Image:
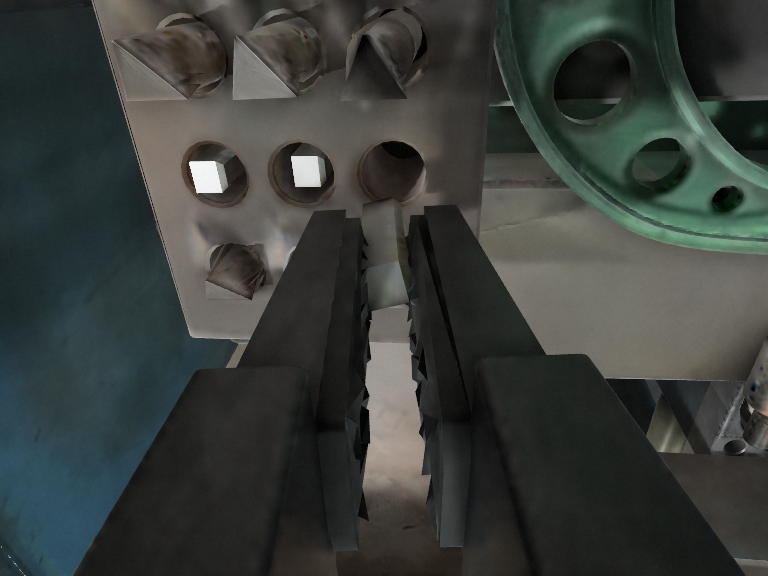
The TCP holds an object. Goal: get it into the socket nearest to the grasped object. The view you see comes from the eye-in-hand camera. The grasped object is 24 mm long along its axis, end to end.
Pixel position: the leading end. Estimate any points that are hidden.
(385, 216)

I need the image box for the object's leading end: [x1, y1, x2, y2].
[362, 195, 407, 237]

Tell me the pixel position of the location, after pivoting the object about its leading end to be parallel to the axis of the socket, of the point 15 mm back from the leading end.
(374, 260)

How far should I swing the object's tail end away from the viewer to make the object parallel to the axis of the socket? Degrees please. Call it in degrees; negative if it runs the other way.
4

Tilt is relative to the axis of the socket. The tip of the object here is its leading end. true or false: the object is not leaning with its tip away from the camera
false

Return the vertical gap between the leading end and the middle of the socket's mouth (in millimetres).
13

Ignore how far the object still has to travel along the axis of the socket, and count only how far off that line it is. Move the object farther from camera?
No

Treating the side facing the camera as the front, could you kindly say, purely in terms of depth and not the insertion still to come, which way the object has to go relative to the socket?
Toward the front

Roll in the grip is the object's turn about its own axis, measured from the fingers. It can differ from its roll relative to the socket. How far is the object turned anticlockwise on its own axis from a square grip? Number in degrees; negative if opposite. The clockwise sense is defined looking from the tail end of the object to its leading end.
12

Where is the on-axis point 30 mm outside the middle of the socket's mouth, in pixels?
(373, 249)

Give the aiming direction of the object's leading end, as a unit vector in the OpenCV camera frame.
[-0.01, -0.48, 0.87]

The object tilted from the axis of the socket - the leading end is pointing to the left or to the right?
left

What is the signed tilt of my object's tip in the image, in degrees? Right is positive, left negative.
-6°

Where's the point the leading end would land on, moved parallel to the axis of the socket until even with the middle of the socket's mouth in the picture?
(392, 189)

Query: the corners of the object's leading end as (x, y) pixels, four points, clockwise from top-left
(362, 204), (398, 195), (407, 228), (372, 237)

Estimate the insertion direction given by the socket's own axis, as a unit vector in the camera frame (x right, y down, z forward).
[0.10, -0.52, 0.85]

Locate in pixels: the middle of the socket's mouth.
(393, 174)
